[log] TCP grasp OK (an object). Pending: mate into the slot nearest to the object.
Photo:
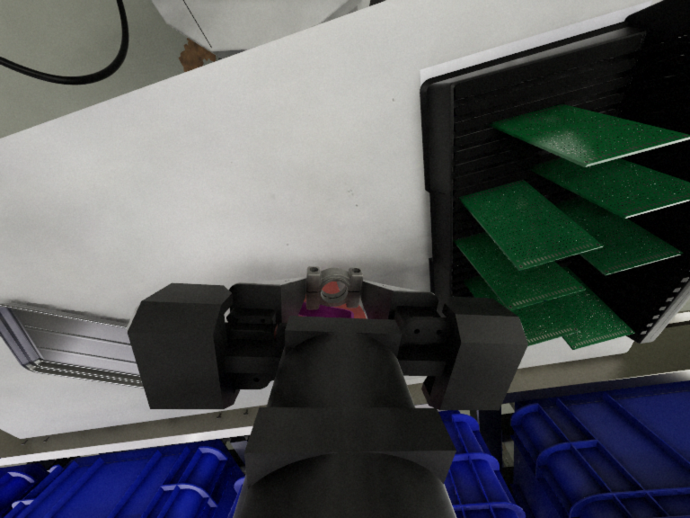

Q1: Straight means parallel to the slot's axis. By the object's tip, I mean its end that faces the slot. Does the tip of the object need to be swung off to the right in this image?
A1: No.

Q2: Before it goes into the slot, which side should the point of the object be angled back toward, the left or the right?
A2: It should be angled back toward the left.

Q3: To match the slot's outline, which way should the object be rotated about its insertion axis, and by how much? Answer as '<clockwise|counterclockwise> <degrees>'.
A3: clockwise 8

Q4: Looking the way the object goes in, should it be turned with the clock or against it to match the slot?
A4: With it

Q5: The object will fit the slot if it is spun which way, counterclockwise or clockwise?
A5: clockwise

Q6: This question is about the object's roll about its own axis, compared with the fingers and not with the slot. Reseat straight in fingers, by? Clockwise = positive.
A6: +7°

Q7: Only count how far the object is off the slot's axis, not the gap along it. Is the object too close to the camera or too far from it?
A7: Too close

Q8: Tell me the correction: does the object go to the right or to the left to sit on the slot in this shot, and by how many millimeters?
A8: To the left, 3.3 millimeters

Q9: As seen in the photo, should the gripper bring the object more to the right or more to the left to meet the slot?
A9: It should bring it more to the left.

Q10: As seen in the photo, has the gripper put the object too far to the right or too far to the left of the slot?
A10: It has put it too far to the right.
